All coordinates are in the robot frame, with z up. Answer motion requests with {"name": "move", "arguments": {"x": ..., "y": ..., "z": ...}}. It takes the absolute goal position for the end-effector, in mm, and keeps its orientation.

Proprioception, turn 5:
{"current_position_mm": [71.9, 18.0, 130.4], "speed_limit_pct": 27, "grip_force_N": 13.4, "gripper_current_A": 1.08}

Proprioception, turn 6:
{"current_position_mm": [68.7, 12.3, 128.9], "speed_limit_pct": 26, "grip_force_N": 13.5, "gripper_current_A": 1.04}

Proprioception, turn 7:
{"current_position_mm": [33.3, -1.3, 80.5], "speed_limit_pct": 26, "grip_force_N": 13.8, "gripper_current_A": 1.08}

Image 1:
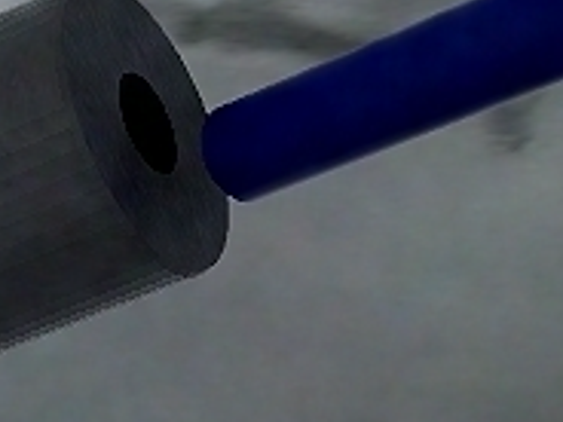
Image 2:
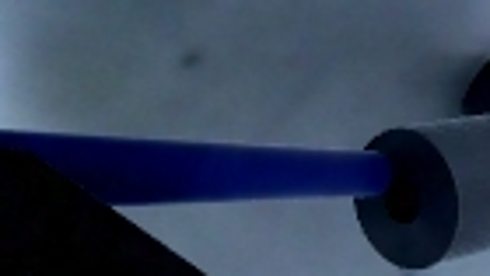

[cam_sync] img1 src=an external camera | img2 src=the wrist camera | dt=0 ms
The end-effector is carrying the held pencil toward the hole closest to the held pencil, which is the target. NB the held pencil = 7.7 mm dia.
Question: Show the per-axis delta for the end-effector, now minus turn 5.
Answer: [-38.6, -19.3, -49.9]
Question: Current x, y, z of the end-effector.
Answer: [33.3, -1.3, 80.5]
